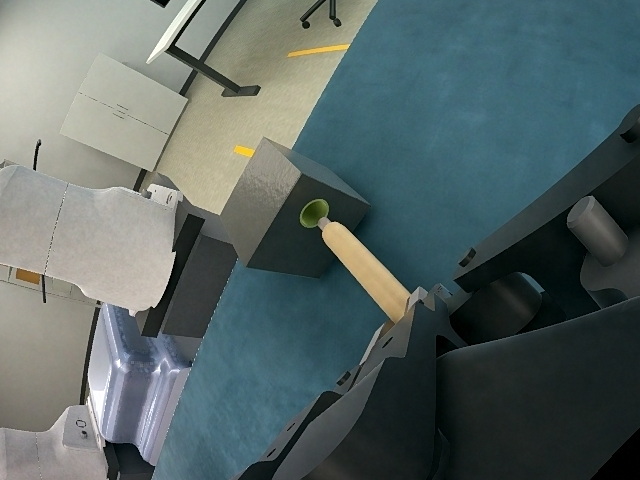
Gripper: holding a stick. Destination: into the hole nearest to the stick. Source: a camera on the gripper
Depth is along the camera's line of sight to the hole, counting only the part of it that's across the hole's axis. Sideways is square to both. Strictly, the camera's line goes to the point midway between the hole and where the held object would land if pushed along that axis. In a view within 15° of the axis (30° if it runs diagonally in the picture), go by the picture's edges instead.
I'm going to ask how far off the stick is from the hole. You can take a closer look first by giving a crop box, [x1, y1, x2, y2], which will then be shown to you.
[260, 170, 390, 300]
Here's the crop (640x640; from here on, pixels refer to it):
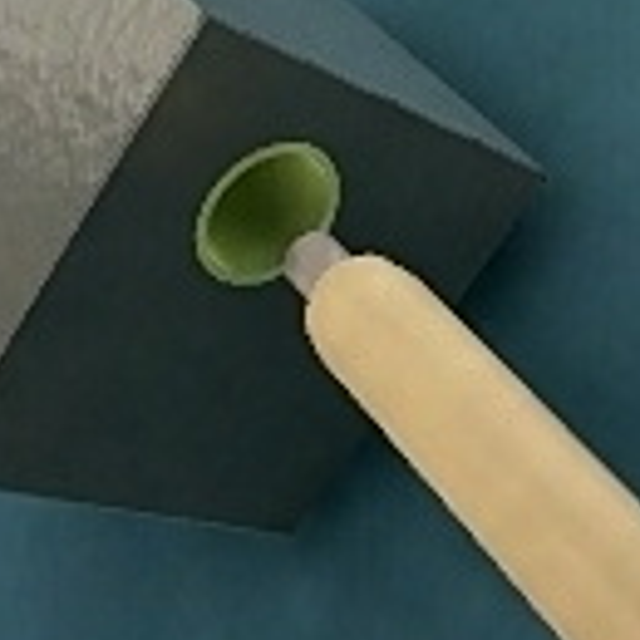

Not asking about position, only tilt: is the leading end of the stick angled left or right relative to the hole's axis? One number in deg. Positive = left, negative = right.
1

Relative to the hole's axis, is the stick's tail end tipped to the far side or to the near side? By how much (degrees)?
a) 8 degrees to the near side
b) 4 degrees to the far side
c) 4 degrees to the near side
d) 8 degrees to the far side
b

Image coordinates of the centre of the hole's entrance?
[269, 215]

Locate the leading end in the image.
[304, 250]

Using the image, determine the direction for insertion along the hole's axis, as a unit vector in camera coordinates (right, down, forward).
[-0.49, -0.59, 0.64]

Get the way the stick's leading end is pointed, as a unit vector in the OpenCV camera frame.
[-0.53, -0.61, 0.59]

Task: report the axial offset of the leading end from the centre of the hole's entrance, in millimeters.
9.4 mm

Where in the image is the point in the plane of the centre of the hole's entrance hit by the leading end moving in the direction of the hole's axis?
[260, 202]
